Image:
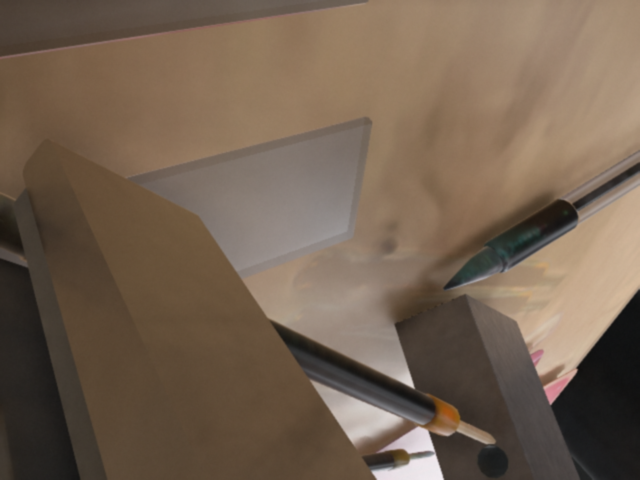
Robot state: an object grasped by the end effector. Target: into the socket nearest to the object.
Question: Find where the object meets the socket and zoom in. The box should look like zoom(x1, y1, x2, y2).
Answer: zoom(390, 350, 520, 480)
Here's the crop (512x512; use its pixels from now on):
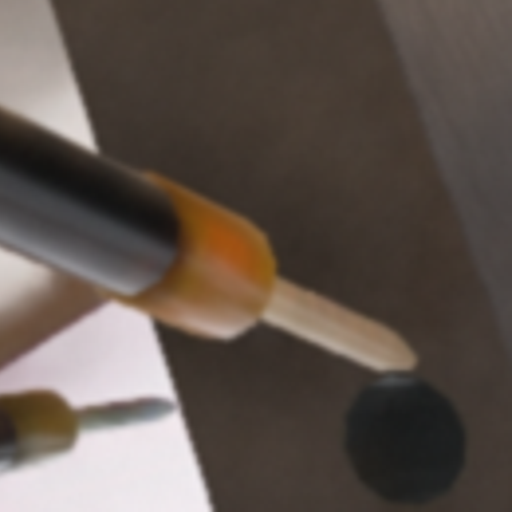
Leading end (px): (408, 360)
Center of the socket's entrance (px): (404, 440)
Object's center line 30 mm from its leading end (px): (128, 234)
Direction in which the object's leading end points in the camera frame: [0.62, 0.41, 0.67]
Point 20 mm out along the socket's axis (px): (287, 457)
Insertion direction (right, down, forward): [0.50, 0.24, 0.83]
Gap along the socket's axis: 2 mm
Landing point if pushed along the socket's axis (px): (418, 360)
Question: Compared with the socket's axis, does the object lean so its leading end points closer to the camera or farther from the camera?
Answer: Closer
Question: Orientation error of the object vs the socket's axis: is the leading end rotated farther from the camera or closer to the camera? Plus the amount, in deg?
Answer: Closer, 7°
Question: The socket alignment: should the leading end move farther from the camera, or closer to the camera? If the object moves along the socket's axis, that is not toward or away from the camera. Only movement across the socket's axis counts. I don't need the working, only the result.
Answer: Farther
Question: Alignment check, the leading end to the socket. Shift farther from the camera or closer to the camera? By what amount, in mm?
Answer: Farther, 2 mm
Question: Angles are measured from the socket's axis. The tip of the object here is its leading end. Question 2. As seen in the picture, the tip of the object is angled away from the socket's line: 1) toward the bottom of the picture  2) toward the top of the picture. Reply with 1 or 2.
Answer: 1
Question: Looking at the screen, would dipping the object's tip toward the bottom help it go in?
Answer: No
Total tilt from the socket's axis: 15°
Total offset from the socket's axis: 4 mm
